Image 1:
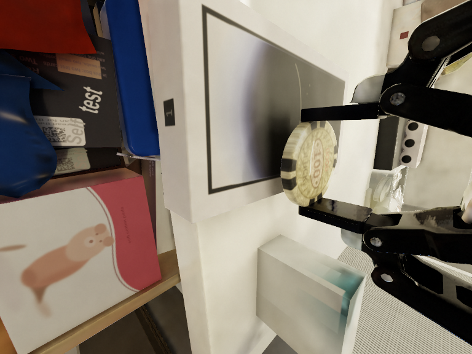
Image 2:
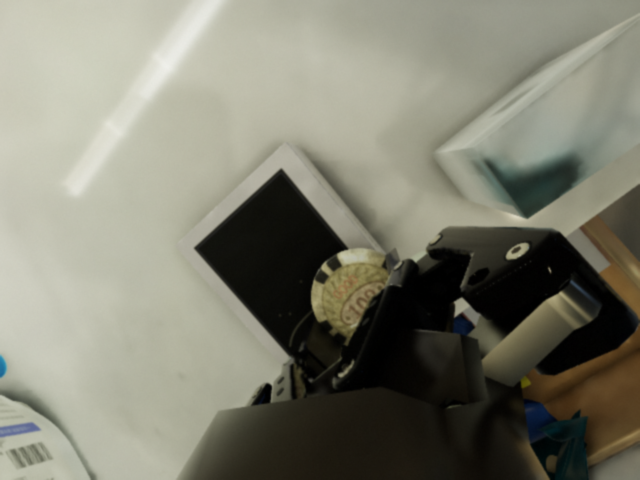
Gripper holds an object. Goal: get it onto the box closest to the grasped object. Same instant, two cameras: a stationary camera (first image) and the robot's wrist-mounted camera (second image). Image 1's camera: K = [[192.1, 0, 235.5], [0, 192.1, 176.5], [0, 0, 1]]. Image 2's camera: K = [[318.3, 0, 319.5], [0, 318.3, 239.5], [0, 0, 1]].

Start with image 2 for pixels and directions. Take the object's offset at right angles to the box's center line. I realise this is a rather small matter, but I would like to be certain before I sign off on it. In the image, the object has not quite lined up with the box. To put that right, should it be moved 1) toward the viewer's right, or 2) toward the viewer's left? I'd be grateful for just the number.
2

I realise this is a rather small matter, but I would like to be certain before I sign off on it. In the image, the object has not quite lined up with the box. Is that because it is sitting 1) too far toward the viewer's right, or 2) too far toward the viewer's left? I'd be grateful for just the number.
1

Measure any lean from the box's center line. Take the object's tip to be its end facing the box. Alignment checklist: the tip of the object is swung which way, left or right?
left

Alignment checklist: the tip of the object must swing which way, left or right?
right

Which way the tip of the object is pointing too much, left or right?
It points too much to the left.

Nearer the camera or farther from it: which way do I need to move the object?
Farther from it.

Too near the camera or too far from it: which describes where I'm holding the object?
Too near the camera.
